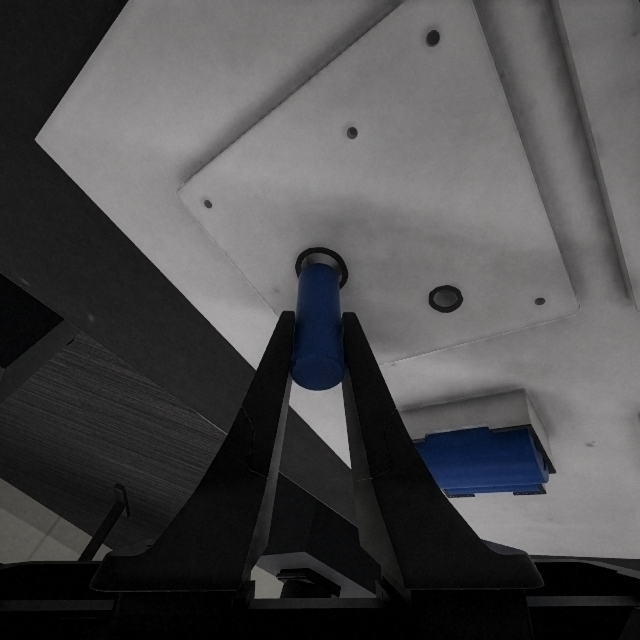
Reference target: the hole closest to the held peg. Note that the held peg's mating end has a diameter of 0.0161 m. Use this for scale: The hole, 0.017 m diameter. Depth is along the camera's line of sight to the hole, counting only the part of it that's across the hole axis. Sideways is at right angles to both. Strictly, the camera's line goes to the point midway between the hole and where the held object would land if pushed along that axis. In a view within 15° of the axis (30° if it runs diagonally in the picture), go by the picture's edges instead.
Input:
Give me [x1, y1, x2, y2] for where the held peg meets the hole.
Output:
[190, 190, 390, 390]
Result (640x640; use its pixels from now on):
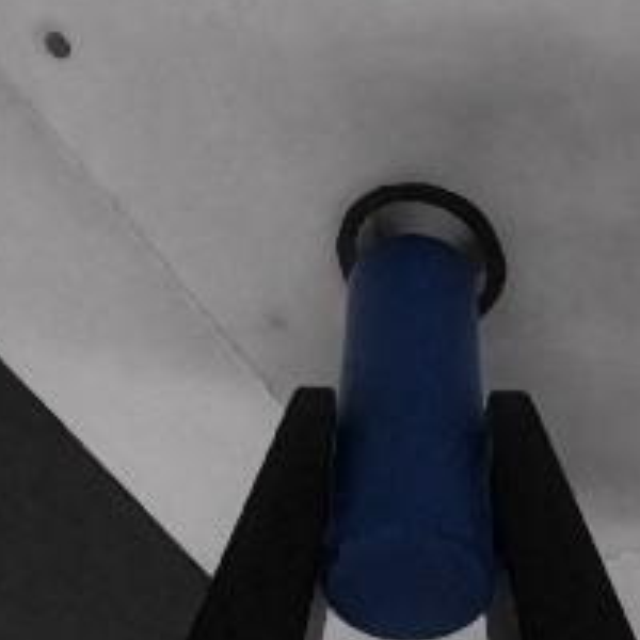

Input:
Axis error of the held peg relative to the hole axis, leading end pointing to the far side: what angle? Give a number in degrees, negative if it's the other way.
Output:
6

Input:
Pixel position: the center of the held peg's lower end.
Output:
(412, 287)

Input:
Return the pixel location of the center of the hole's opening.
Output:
(419, 261)

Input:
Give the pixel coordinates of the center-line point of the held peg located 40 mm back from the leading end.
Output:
(410, 515)

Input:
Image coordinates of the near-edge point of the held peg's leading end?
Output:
(434, 234)

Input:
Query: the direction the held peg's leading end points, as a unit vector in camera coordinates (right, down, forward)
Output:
[0.00, -0.64, 0.77]

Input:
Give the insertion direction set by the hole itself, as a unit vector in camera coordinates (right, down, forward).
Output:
[0.25, -0.63, 0.73]

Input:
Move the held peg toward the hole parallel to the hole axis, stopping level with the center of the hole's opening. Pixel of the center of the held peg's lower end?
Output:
(418, 272)

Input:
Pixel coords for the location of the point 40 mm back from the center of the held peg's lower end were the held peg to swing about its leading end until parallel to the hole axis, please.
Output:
(309, 510)
